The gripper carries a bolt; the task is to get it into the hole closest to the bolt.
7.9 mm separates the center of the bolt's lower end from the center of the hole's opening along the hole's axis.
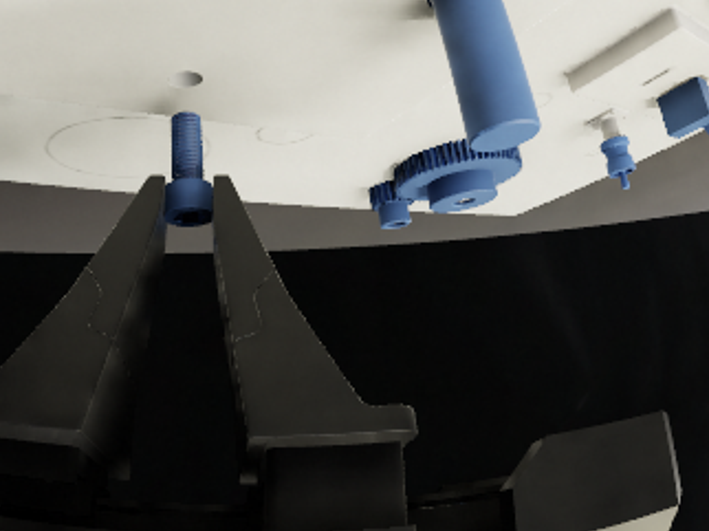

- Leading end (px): (185, 119)
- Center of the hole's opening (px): (185, 80)
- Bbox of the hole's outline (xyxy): [168, 71, 202, 88]
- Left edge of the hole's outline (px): (167, 81)
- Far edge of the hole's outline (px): (185, 88)
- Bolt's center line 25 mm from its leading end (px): (189, 205)
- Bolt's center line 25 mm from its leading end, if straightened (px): (190, 210)
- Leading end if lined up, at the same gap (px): (186, 107)
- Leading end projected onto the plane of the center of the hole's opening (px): (184, 93)
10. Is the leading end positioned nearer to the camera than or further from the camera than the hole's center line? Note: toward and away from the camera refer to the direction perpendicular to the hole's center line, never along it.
Further
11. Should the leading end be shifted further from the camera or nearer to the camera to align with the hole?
Nearer
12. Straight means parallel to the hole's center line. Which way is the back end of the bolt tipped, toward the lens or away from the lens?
Toward the lens
